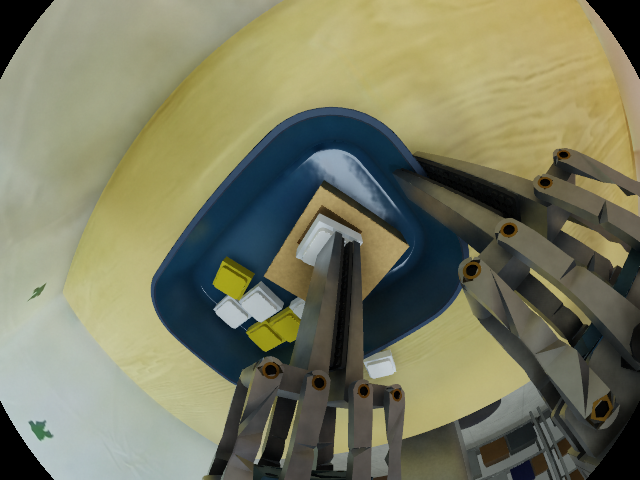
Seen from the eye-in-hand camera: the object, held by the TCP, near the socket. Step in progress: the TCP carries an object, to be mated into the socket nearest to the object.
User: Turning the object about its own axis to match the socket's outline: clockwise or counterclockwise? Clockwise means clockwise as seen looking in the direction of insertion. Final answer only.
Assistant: clockwise

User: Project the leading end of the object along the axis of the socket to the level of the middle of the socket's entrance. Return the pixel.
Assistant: [329, 237]

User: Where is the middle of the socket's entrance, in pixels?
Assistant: [329, 237]

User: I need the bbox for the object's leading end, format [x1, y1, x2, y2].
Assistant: [296, 213, 361, 266]

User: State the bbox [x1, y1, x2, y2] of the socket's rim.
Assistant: [296, 204, 362, 266]

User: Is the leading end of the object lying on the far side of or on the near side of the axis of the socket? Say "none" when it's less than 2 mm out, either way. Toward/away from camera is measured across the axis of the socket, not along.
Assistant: none

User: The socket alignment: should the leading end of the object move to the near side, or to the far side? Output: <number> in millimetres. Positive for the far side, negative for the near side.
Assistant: -0.1

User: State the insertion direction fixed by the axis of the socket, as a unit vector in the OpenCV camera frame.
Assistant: [0.10, -0.36, 0.93]

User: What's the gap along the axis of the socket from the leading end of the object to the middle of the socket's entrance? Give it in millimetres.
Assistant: 7.8 mm

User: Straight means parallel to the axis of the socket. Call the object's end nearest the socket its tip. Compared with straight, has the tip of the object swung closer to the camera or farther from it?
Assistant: closer

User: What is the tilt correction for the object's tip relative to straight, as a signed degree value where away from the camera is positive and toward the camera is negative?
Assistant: +12°

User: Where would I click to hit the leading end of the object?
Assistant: [328, 241]

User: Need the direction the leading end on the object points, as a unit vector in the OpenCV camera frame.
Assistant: [0.01, -0.57, 0.82]

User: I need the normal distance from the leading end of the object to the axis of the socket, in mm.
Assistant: 0.1 mm
